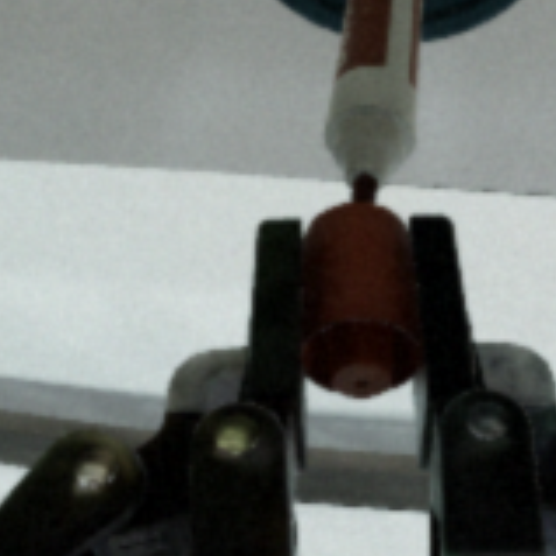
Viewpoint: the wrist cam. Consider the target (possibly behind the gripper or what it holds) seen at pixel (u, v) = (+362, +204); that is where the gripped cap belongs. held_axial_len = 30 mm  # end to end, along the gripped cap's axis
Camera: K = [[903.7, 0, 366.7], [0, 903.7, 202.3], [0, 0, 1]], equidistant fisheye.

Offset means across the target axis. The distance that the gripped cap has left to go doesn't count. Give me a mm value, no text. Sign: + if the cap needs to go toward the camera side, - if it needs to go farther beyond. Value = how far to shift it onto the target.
-1.5

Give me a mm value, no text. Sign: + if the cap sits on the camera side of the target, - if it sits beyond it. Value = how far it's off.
1.5

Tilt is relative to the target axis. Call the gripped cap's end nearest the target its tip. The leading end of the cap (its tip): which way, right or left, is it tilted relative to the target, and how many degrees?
Left, 6°

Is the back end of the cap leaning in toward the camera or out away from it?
toward

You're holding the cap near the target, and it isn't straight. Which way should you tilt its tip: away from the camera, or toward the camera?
toward
